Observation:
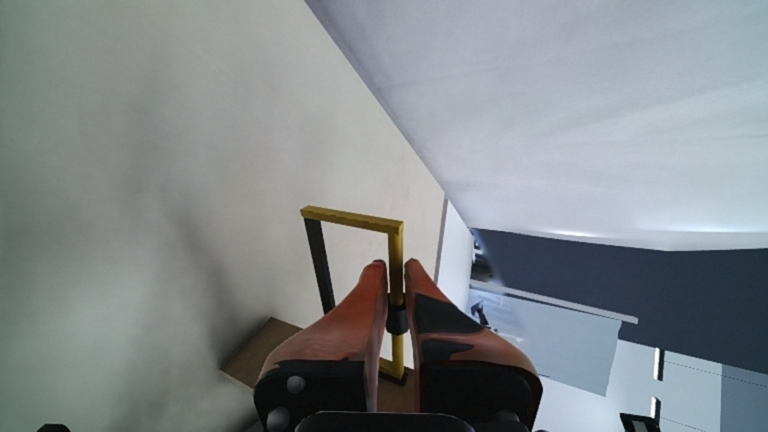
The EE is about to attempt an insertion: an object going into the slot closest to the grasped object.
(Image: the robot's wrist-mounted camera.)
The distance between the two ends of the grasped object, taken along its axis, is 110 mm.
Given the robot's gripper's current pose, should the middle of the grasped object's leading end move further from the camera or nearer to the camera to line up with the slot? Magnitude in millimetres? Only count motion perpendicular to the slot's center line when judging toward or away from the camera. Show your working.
Leading end at (364, 359), slot at (366, 364)
Gap along the axis ≈ 2.5 mm
Pushed straight in, it lands at (365, 361)
Its miss has a component of 3.5 px further from the camera
Scale that way ≈ 1.41 px/mm
Offset = 3.5 / 1.41 = 2.5 mm
=> 2.5 mm nearer
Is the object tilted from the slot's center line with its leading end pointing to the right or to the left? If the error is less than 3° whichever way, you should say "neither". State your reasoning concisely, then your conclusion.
Leading end at (364, 359)
50 mm back along its center line: (358, 305)
If it were straight, that would be at (351, 306)
The difference has a component of 7.1 px to the right
At about 1.74 px/mm, that's 7.1 / 1.74 = 4.1 mm
Its back end leans asin(4.1 / 50) = 5° that way, so its leading end points to the left
=> Left
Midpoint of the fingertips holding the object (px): (395, 274)
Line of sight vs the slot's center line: 33°
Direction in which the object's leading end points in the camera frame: [0.04, 0.89, 0.45]
